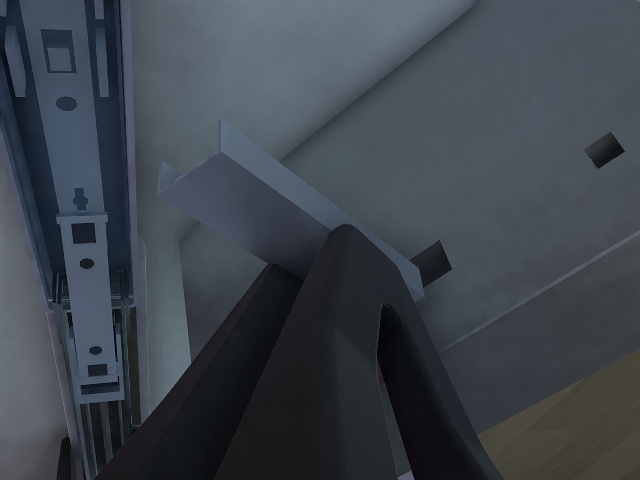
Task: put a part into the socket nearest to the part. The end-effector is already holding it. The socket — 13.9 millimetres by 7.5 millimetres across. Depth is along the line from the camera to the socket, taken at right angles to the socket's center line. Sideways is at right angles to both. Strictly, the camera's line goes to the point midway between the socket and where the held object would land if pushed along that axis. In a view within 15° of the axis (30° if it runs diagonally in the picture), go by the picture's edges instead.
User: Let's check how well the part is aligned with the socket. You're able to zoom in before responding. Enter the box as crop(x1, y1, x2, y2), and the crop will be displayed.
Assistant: crop(200, 120, 520, 440)
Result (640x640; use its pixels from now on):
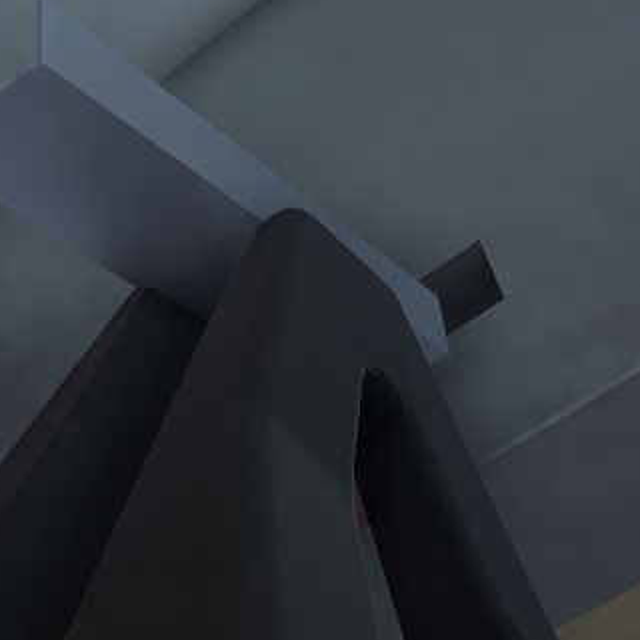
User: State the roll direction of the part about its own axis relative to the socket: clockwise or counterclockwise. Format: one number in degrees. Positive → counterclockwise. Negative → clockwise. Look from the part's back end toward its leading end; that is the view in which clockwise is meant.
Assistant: -8
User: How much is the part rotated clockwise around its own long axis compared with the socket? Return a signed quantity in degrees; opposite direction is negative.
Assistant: +8
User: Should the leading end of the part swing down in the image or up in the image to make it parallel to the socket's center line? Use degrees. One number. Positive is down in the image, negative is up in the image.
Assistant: -1
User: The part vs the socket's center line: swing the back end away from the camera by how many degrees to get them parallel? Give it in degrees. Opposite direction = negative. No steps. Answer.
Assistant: -1
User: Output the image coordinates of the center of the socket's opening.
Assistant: (432, 307)
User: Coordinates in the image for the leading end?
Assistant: (386, 353)
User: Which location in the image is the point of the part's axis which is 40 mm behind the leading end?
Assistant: (86, 148)
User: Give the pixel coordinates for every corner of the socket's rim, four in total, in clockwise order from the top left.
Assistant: (365, 315), (479, 239), (504, 298), (385, 375)
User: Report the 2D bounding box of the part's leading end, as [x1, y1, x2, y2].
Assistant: [326, 296, 449, 409]
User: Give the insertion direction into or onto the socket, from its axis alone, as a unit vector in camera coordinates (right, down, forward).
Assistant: [0.63, 0.42, 0.66]
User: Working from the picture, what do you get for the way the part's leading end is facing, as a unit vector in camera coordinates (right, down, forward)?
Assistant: [0.63, 0.44, 0.64]
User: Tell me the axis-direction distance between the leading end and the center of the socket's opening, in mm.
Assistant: 4 mm
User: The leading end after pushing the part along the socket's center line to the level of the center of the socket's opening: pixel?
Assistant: (411, 370)
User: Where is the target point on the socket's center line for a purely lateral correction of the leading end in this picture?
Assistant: (408, 289)
